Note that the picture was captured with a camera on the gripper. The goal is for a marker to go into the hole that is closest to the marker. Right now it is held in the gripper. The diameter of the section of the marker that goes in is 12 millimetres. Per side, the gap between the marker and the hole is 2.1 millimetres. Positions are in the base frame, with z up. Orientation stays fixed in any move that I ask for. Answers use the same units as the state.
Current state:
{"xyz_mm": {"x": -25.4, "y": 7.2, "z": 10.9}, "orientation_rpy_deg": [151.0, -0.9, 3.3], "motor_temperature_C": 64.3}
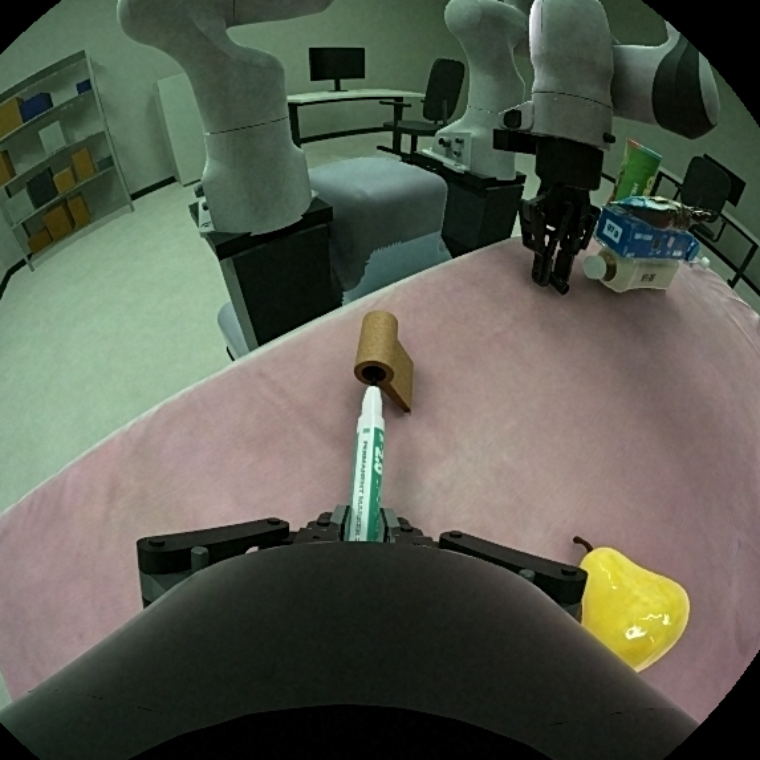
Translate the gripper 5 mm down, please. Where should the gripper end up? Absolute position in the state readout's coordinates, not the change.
{"x": -25.4, "y": 7.2, "z": 5.9}
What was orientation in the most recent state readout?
[151.0, -0.9, 3.3]
